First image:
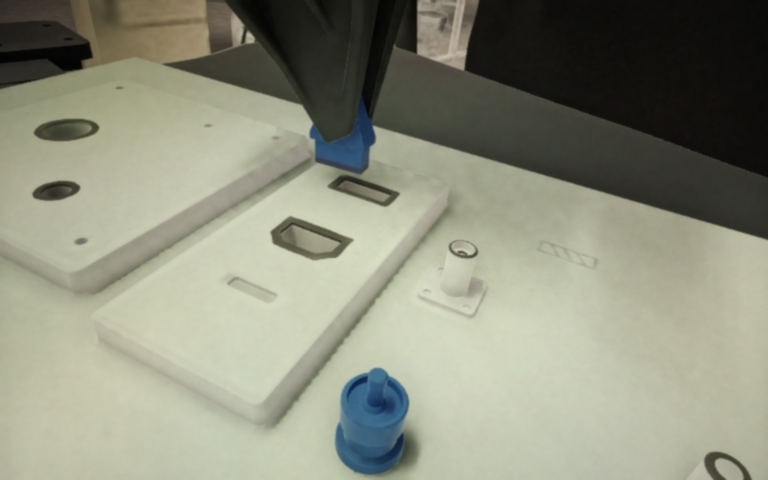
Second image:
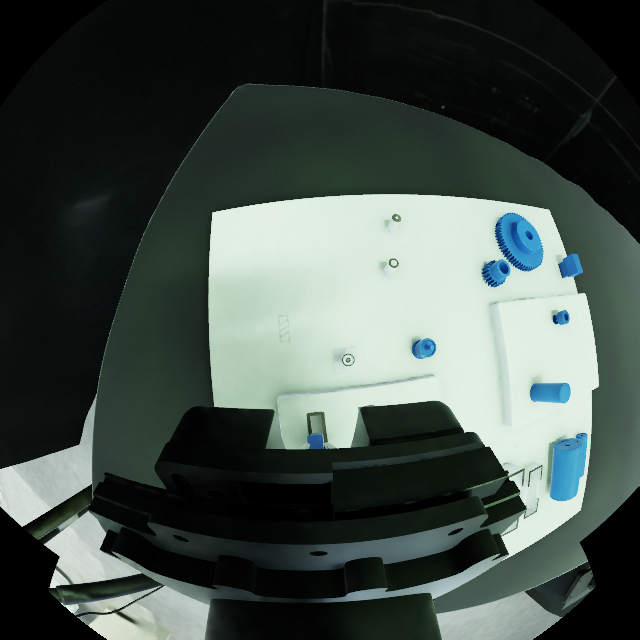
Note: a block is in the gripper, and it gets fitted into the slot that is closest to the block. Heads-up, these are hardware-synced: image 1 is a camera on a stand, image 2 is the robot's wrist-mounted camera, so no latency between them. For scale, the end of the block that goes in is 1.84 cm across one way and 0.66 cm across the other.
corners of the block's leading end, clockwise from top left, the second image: [310, 433], [320, 432], [324, 457], [314, 459]
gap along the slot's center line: 6.5 mm
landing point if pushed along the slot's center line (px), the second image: [317, 443]
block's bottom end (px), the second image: [317, 445]
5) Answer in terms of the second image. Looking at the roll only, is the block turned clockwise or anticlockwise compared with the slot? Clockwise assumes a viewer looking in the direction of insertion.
anticlockwise
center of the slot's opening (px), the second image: [317, 429]
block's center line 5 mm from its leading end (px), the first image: [342, 152]
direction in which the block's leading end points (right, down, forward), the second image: [-0.01, 0.17, 0.99]
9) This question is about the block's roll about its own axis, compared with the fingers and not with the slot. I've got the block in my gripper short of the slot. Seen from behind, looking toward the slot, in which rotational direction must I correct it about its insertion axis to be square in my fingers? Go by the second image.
Clockwise
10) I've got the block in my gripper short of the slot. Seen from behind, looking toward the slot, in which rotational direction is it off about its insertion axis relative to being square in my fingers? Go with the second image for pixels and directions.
Counter-clockwise
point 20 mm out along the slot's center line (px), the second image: [316, 436]
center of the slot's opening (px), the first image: [364, 189]
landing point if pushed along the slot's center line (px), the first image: [340, 180]
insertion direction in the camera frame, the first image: [-0.10, 0.82, 0.57]
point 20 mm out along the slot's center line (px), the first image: [368, 138]
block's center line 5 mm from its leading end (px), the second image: [317, 448]
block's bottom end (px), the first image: [341, 164]
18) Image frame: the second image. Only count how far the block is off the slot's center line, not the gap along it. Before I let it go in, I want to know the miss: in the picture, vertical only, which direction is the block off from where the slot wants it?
Down
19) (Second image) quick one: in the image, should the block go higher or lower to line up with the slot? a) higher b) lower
a
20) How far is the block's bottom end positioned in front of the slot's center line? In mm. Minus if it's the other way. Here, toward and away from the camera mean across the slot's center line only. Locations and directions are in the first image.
-5.5
